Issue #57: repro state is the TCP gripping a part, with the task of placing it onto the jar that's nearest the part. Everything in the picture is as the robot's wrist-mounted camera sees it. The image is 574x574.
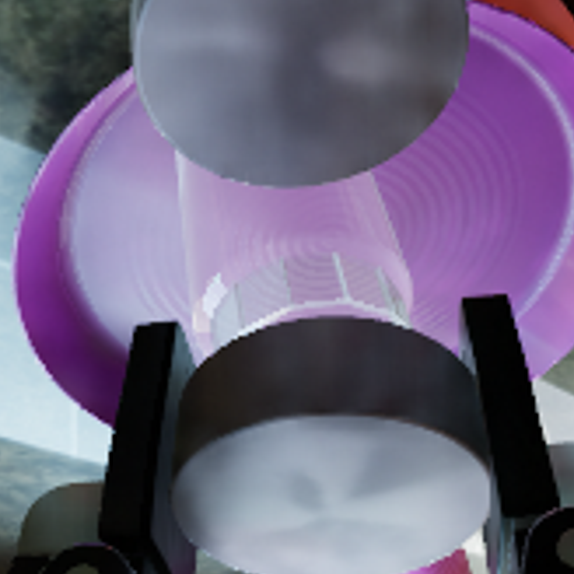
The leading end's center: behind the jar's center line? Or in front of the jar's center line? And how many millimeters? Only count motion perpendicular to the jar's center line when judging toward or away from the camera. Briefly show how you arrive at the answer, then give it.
Leading end at (330, 422), jar at (316, 370)
Gap along the axis ≈ 24.9 mm
Pushed straight on, it lands at (301, 295)
Its miss has a component of 75.8 px toward the viewer
Scale that way ≈ 3.82 px/mm
Offset = 75.8 / 3.82 = 19.8 mm
Final answer: In front, 19.8 mm

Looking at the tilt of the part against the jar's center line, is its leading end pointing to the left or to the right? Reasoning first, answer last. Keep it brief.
Leading end at (330, 422)
10 mm back along its center line: (332, 481)
If it were straight, that would be at (343, 482)
The difference has a component of 11.0 px to the left
At about 7.47 px/mm, that's 11.0 / 7.47 = 1.5 mm
Its back end leans asin(1.5 / 10) = 9° that way, so its leading end points to the right
Final answer: Right

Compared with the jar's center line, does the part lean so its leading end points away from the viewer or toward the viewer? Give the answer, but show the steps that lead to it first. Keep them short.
Leading end at (330, 422)
10 mm back along its center line: (332, 481)
If it were straight, that would be at (343, 482)
The difference has a component of 2.7 px toward the viewer
At about 3.69 px/mm, that's 2.7 / 3.69 = 0.7 mm
Its back end leans asin(0.7 / 10) = 4° that way, so its leading end points away from the viewer
Final answer: Away

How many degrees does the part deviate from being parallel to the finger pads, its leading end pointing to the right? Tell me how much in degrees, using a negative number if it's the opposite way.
0

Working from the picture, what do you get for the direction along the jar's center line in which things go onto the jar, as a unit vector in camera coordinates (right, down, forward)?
[-0.15, -0.79, 0.60]

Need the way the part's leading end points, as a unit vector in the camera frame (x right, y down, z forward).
[0.01, -0.76, 0.64]

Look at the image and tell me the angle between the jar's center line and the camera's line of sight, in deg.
52°

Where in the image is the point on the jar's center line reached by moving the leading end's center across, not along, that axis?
(343, 489)
